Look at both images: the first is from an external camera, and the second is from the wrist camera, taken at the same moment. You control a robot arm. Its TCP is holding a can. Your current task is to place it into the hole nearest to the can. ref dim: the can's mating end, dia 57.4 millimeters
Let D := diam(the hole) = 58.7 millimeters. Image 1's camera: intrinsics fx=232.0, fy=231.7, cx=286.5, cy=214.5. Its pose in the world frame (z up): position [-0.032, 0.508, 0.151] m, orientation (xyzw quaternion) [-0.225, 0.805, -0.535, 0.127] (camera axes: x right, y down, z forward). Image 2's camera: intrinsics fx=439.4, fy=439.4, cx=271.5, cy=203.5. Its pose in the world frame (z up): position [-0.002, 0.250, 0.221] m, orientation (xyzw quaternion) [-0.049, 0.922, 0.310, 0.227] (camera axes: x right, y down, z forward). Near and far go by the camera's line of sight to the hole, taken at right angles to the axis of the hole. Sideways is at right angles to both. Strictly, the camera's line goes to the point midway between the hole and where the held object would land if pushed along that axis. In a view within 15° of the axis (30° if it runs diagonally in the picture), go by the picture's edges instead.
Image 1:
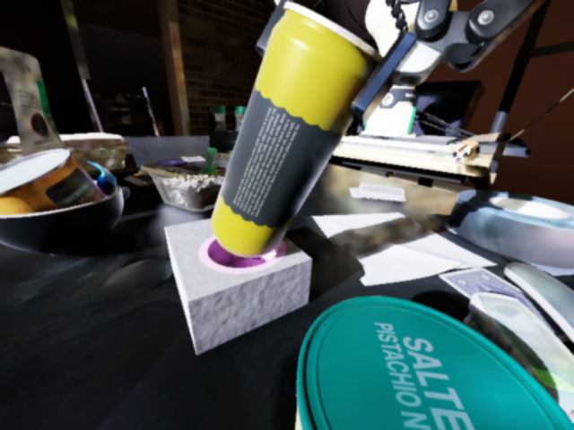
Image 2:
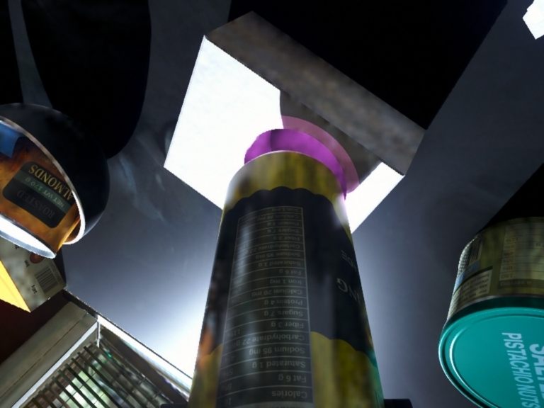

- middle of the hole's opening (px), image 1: (243, 247)
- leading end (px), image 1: (243, 234)
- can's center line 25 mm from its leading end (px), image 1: (254, 212)
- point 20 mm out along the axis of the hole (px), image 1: (243, 225)
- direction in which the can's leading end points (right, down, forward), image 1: [-0.42, 0.73, 0.54]
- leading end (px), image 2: (284, 192)
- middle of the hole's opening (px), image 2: (292, 180)
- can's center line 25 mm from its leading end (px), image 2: (284, 224)
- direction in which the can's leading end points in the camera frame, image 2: [0.02, -0.59, 0.81]
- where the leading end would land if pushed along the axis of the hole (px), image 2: (294, 180)
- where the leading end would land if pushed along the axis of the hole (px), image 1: (244, 247)

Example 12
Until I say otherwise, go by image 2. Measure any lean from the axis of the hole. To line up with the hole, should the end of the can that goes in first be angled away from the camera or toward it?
toward

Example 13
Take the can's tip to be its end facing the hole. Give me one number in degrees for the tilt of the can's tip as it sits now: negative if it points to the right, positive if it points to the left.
+21.2°

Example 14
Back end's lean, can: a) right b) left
a
